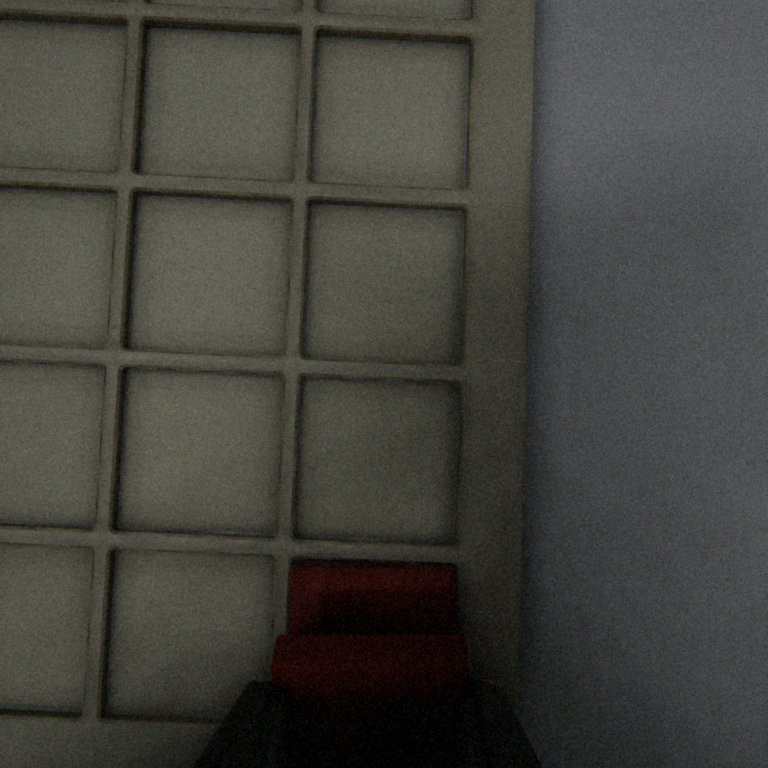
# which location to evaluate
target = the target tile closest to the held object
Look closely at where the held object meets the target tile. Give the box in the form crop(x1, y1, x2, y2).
crop(230, 438, 560, 768)
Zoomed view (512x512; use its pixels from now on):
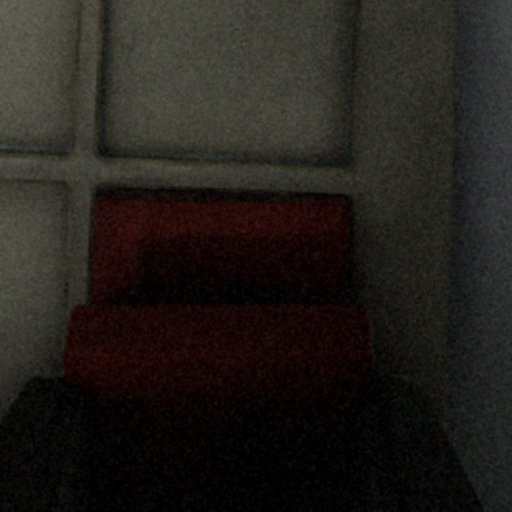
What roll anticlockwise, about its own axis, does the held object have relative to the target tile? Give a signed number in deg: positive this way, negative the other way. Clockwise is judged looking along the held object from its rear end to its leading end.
1.9
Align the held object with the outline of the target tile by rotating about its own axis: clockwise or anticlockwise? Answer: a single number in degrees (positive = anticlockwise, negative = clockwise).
-1.9
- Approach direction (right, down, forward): [-0.01, 0.07, 1.00]
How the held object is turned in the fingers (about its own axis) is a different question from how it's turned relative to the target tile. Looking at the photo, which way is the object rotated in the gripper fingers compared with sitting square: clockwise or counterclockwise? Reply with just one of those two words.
counterclockwise
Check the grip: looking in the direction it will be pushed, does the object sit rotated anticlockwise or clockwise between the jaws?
It sits rotated anticlockwise between the jaws.
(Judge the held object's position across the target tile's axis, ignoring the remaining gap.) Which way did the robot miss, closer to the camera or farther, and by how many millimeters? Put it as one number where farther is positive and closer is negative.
+3.6 mm
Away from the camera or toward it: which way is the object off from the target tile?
away
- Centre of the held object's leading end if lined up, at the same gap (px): [218, 362]
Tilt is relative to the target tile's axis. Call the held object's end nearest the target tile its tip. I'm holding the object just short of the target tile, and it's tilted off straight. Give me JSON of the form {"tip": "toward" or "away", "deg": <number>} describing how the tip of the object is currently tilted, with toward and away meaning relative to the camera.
{"tip": "toward", "deg": 32.4}
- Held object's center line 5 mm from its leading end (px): [220, 453]
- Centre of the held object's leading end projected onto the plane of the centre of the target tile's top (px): [222, 369]
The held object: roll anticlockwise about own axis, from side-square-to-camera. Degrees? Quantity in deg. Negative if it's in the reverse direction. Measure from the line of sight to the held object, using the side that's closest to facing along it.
2.1
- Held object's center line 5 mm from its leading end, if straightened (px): [221, 424]
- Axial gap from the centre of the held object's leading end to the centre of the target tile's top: 9.1 mm
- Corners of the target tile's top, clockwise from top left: [93, 197], [350, 202], [346, 467], [85, 462]
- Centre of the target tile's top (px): [219, 331]
